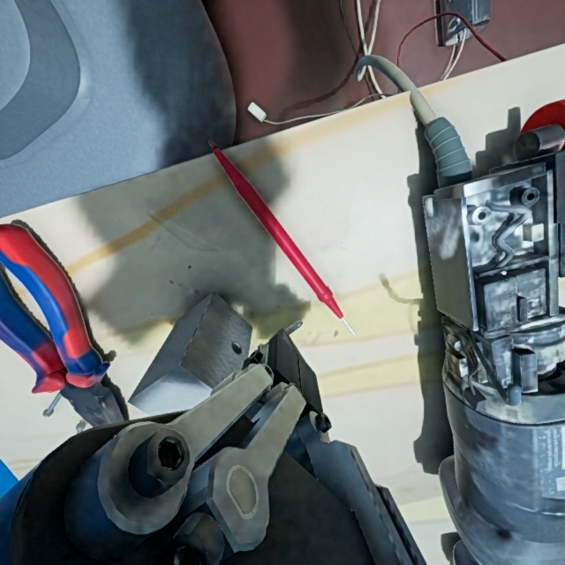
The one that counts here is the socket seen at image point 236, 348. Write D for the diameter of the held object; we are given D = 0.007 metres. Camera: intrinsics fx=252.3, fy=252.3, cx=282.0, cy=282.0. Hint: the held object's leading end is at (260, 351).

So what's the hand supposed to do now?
Tilt the held object's back end 4 degrees away from the camera, pivoting on its leading end. Move the held object 9.0 mm up in the image and 6.5 mm towards the camera. Then guide it straight in.
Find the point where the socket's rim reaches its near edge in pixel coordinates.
(233, 350)
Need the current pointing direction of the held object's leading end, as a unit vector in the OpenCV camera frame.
[-0.74, 0.59, 0.33]
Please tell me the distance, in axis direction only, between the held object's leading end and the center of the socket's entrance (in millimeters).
8.4 mm
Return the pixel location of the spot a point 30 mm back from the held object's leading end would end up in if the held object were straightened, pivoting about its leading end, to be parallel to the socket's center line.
(301, 324)
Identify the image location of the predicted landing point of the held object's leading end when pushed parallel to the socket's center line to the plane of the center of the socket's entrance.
(249, 358)
